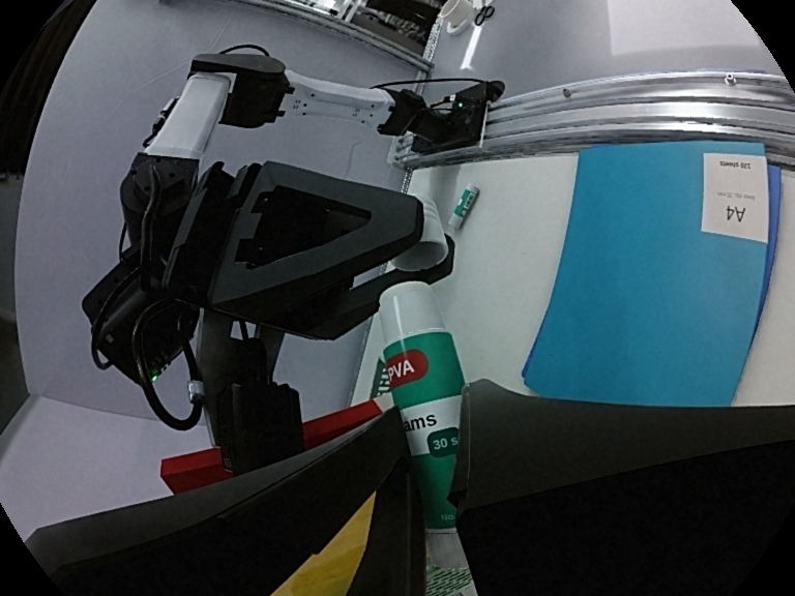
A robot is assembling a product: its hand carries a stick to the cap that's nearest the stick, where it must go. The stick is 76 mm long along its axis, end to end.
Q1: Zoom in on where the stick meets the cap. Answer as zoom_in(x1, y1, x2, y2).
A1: zoom_in(230, 160, 610, 540)
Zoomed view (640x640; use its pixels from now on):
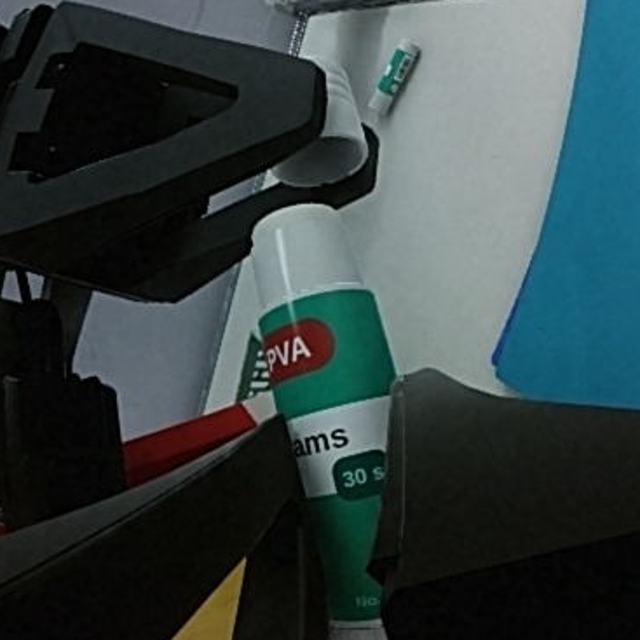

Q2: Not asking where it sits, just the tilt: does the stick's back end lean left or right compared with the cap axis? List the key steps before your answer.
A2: Leading end at (295, 224)
50 mm back along its center line: (366, 517)
If it were straight, that would be at (346, 520)
The difference has a component of 20.6 px right
At about 6.64 px/mm, that's 20.6 / 6.64 = 3.1 mm
Its back end leans asin(3.1 / 50) = 4° that way, so its leading end points left
Answer: Right

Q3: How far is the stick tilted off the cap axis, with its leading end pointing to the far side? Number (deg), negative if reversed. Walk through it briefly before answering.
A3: If it were straight, the stick would be seen about 65° from end-on
It's seen about 64° from end-on
Its back end leans 65 - 64 = 1° to the near side, so its leading end points to the far side
Answer: 1

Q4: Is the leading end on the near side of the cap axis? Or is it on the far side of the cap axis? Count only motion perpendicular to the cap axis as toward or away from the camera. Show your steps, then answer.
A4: Leading end at (295, 224), cap at (319, 162)
Gap along the axis ≈ 15.1 mm
Pushed straight in, it lands at (282, 152)
Its miss has a component of 16.6 px to the near side
Scale that way ≈ 2.74 px/mm
Offset = 16.6 / 2.74 = 6.1 mm
Answer: Near side

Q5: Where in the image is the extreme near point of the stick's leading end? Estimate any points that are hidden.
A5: (289, 204)

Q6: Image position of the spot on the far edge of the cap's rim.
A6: (322, 183)

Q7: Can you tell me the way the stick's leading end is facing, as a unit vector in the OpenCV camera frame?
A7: [-0.21, -0.88, 0.43]
